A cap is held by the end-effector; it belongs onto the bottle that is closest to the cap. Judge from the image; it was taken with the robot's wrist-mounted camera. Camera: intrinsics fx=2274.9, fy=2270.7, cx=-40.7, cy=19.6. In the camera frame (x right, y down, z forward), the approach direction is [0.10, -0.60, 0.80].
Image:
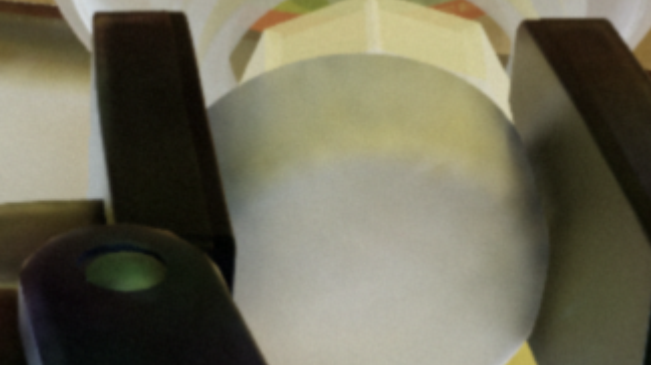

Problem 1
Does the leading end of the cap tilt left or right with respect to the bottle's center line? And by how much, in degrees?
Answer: 6 degrees left

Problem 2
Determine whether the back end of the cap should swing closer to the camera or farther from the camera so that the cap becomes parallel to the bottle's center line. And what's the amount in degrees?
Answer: 2 degrees farther

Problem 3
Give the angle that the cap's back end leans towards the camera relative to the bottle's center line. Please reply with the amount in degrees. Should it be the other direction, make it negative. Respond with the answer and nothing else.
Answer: 2

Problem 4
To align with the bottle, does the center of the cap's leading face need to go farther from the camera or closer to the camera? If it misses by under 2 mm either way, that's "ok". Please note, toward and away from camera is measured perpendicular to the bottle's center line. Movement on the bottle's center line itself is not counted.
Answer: ok

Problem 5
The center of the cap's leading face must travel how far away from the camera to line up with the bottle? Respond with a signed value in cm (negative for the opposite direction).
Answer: -0.03

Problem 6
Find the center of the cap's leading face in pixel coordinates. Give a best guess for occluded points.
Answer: x=342, y=202

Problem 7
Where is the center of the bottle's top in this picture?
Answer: x=376, y=167

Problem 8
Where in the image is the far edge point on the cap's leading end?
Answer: x=351, y=340

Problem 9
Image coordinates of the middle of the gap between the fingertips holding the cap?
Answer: x=338, y=133

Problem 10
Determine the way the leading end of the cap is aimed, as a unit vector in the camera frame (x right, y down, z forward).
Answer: [0.01, -0.56, 0.83]

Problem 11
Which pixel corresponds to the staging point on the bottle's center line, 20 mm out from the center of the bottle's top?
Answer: x=388, y=352

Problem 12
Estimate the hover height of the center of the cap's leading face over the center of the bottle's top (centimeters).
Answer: 0.37

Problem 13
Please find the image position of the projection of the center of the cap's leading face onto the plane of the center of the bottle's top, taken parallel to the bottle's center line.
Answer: x=341, y=171
